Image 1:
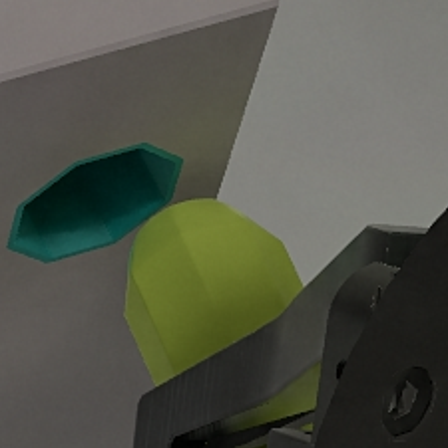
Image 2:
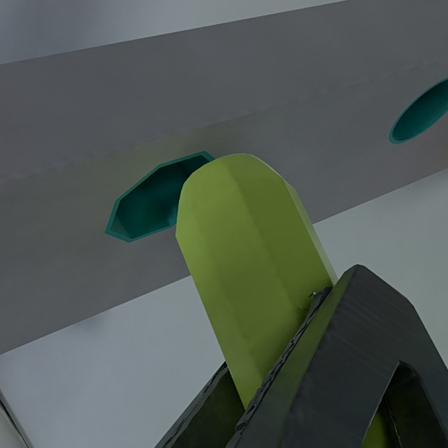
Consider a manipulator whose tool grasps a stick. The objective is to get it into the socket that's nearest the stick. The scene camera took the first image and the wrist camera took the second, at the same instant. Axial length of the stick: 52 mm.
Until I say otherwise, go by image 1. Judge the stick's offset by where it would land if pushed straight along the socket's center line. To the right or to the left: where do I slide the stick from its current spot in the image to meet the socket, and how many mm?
To the left, 7.4 mm

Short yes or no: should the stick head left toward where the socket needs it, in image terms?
Yes

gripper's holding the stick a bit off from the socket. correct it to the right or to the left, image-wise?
to the left

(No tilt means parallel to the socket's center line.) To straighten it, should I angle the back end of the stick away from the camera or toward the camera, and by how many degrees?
Away from the camera, 11 degrees

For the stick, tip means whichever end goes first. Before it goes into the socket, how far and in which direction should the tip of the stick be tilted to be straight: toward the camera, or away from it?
11° toward the camera

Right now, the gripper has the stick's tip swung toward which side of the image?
Right

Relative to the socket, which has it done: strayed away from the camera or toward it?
away

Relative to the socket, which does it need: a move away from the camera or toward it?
toward

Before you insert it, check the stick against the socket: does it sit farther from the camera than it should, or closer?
Farther
